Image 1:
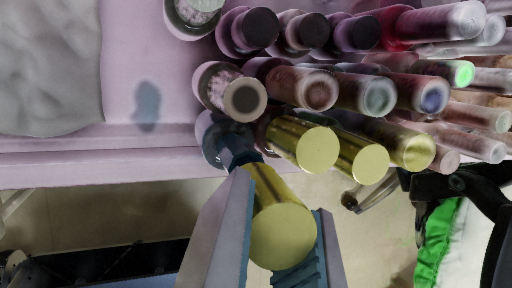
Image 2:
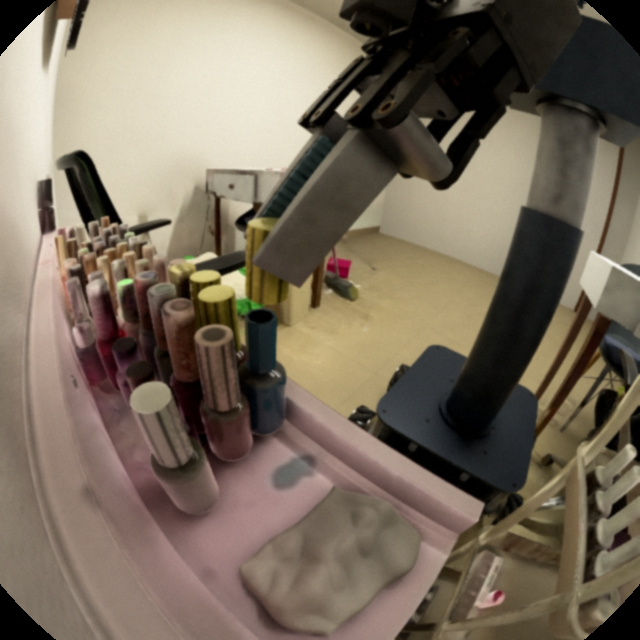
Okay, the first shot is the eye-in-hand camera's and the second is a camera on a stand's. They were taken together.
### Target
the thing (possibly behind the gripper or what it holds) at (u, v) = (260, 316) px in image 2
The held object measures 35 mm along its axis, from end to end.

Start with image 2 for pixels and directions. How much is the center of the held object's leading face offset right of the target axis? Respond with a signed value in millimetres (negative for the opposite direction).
+3
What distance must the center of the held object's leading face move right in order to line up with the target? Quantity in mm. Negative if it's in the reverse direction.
-3
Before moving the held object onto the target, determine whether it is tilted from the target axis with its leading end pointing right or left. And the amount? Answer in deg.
left, 1.2°
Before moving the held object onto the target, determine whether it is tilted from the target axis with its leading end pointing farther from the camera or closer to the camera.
farther
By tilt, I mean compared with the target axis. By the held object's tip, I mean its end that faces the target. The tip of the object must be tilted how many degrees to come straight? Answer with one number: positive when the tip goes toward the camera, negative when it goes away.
+3.6°
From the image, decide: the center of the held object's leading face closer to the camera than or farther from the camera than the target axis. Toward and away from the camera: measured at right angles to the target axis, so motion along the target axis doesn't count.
farther
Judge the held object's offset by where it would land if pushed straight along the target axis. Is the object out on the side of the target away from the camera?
Yes
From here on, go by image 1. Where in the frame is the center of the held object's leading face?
(253, 188)
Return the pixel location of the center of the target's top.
(247, 169)
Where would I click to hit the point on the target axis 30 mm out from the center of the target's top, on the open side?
(271, 201)
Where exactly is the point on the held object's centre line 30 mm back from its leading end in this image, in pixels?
(276, 228)
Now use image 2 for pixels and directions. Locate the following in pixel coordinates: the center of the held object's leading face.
(266, 293)
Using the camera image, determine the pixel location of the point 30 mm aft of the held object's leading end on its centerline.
(270, 234)
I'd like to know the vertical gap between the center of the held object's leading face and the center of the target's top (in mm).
11 mm
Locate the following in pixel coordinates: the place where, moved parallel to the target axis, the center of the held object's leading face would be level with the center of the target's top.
(266, 314)
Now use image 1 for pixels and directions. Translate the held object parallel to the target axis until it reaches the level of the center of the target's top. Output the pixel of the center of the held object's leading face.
(246, 177)
